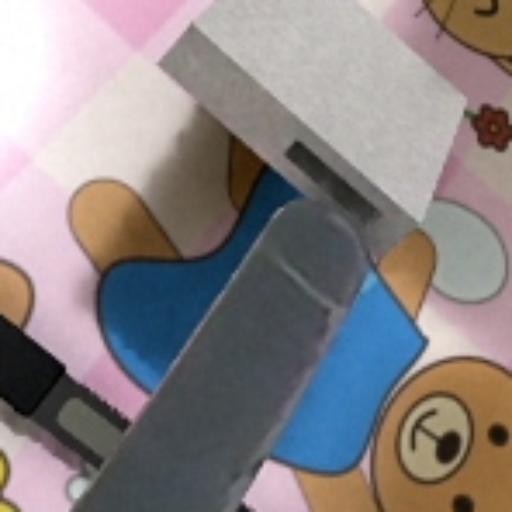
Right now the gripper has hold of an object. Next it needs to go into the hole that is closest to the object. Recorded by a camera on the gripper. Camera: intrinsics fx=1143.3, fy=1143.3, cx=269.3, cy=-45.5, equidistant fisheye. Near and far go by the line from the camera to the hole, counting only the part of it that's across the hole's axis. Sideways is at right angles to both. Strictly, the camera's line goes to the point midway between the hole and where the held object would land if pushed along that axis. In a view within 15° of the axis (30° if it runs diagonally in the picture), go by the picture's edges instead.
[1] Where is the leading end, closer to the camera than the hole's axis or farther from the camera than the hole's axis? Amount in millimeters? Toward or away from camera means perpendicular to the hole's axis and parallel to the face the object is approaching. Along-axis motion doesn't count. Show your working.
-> Leading end at x=337, y=219, hole at x=333, y=184
Gap along the axis ≈ 0.4 mm
Pushed straight in, it lands at x=338, y=218
Its miss has a component of 28.1 px farther from the camera
Scale that way ≈ 4.87 px/mm
Offset = 28.1 / 4.87 = 5.8 mm
So: 5.8 mm farther
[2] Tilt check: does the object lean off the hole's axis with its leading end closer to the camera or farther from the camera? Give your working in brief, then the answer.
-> Leading end at x=337, y=219
50 mm back along its center line: x=205, y=435
If it were straight, that would be at x=243, y=397
The difference has a component of 58.6 px farther from the camera
At about 4.92 px/mm, that's 58.6 / 4.92 = 11.9 mm
Its tail end leans asin(11.9 / 50) = 14° that way, so its leading end points closer to the camera
So: closer
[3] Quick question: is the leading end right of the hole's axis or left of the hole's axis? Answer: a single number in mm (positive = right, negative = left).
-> 3.5
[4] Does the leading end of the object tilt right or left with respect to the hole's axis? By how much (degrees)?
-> 2° right
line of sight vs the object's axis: 48°
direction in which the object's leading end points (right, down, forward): [0.42, -0.47, 0.78]
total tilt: 14°
